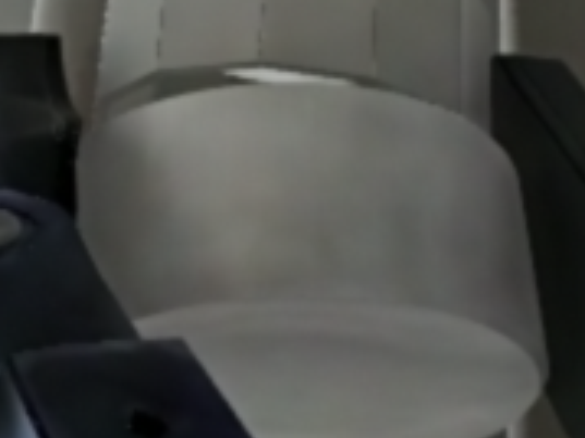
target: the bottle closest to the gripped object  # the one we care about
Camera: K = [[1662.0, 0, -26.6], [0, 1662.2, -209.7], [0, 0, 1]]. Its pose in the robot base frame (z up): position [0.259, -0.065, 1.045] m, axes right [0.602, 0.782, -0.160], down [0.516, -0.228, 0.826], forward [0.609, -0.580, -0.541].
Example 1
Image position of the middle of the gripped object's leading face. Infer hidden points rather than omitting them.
[276, 199]

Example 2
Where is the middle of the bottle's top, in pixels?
[283, 150]

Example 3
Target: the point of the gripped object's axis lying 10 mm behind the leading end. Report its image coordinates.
[284, 300]

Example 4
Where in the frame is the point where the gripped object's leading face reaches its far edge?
[273, 295]

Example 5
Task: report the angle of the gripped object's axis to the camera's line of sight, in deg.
64

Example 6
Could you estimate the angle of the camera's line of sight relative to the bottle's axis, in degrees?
68

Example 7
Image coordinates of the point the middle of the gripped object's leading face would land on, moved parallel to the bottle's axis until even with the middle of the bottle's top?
[279, 149]

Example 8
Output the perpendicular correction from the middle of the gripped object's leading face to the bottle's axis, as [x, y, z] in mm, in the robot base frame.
[0.3, 0.3, 0.0]

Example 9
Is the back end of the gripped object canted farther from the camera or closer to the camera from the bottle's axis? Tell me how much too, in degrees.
6° closer

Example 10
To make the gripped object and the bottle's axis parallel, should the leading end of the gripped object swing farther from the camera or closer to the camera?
closer

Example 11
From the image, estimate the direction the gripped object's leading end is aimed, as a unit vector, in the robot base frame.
[0.02, -0.17, -0.99]

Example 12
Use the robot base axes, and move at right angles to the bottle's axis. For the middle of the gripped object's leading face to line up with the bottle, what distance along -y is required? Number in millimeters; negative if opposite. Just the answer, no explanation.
-0.3

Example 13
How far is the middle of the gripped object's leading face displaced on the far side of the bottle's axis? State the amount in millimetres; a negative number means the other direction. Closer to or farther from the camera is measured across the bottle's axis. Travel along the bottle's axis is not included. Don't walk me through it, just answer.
-0.1
